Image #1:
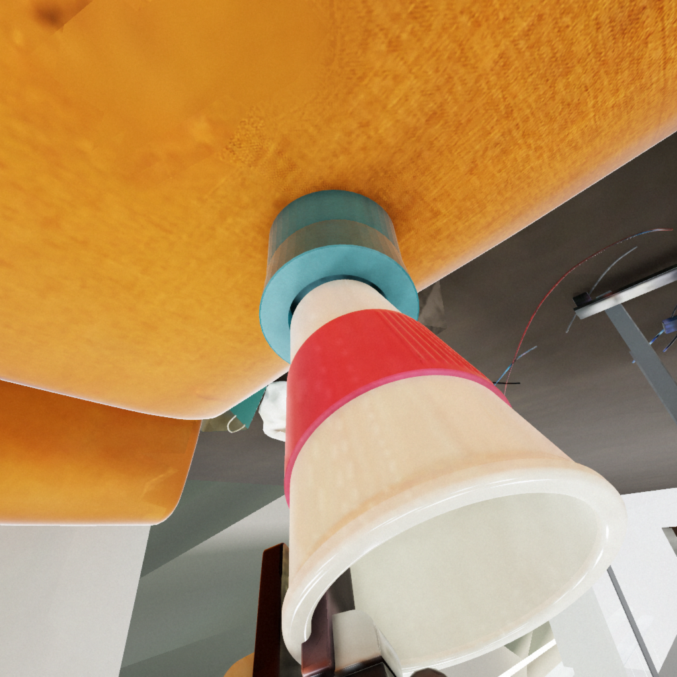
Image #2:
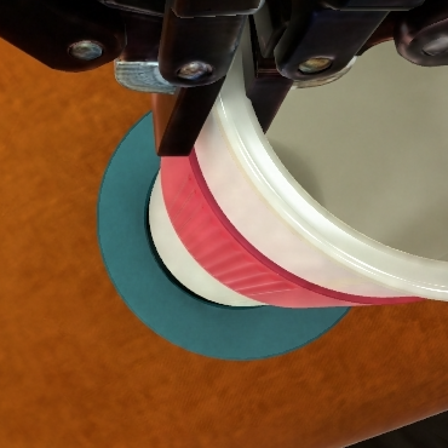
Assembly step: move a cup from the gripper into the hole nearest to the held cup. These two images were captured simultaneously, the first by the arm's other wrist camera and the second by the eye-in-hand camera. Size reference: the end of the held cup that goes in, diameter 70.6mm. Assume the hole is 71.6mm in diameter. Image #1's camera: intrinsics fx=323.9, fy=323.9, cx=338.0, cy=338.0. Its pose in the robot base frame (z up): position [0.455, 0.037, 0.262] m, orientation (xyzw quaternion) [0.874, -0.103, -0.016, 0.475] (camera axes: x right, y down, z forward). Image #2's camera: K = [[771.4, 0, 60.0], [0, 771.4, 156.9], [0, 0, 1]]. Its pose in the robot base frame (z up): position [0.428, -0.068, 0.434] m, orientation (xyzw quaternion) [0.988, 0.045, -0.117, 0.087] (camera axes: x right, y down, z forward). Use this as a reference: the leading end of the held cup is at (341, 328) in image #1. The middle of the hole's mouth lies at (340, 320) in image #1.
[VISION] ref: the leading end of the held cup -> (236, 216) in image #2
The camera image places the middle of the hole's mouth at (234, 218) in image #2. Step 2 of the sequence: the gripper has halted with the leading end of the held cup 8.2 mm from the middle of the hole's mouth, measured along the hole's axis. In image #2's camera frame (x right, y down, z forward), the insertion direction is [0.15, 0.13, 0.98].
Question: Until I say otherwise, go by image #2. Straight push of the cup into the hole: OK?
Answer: No. Tilt the cup's tail end 10.2° to the left and 8.0° toward the bottom of the picture, pivoting on its leading end. Then guide it straight in.
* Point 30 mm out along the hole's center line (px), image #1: (343, 349)
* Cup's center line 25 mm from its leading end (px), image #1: (349, 345)
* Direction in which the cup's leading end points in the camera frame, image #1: [-0.18, -0.46, 0.87]
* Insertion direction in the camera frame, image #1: [-0.07, -0.63, 0.77]
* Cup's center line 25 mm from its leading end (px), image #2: (254, 203)
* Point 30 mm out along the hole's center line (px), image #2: (240, 213)
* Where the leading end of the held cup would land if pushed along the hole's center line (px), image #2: (235, 218)
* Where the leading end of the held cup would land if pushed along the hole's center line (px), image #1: (340, 320)
